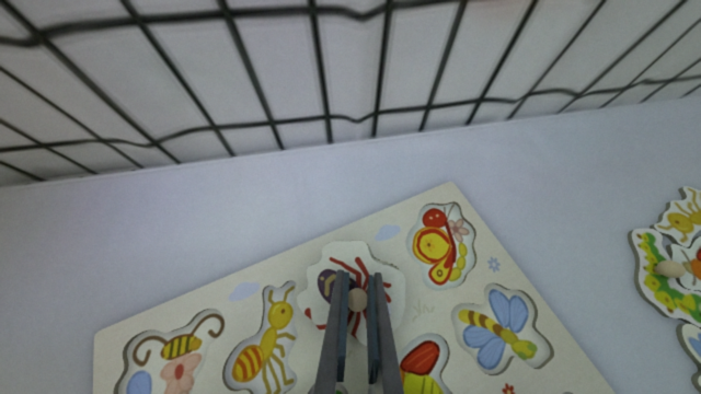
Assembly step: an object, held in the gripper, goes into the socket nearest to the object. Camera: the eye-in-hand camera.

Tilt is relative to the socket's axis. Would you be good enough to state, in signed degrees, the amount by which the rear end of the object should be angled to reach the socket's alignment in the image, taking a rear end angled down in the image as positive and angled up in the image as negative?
-20.4°

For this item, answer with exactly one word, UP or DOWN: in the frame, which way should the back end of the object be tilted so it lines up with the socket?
UP

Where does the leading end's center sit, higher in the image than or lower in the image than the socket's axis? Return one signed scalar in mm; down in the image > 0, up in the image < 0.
+7.4

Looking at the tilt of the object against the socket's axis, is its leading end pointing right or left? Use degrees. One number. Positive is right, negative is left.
-1.7

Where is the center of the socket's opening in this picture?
(358,283)

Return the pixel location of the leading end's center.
(352,291)

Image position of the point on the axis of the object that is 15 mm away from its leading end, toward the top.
(352,300)

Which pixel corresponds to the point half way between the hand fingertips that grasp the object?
(357,285)

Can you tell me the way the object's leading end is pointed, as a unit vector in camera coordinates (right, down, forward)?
[-0.01, 0.09, 1.00]

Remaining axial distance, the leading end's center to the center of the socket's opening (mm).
Hard to tell from nearly end-on: about 22 to 41 mm. A look from the side would help.

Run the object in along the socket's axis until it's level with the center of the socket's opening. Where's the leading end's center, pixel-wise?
(352,294)

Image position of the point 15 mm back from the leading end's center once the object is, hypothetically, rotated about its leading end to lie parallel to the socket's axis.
(352,290)
